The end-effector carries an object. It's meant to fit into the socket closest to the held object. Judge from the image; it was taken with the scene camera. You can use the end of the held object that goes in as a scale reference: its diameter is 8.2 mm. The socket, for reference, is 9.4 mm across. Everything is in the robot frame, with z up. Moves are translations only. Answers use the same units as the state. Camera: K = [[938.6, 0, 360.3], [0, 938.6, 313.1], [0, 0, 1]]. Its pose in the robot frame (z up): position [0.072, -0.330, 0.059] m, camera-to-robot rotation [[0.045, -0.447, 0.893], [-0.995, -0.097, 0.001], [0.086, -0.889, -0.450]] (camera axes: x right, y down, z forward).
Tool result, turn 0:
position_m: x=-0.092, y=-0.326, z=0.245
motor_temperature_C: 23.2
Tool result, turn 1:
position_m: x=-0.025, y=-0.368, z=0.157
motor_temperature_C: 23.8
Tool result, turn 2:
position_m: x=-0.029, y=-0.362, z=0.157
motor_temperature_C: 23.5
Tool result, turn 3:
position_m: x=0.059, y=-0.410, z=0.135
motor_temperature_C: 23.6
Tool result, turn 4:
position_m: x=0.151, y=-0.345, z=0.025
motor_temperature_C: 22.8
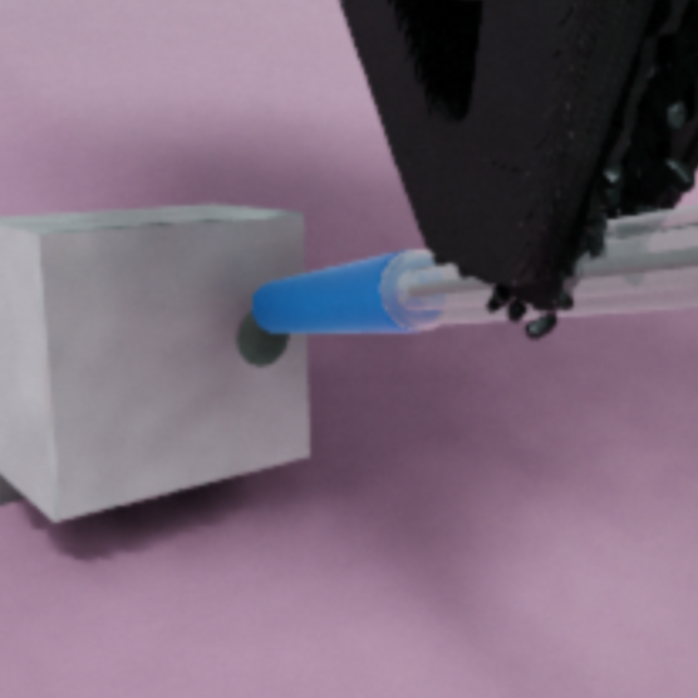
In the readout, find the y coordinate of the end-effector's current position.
-0.345 m

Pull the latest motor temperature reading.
22.8 C
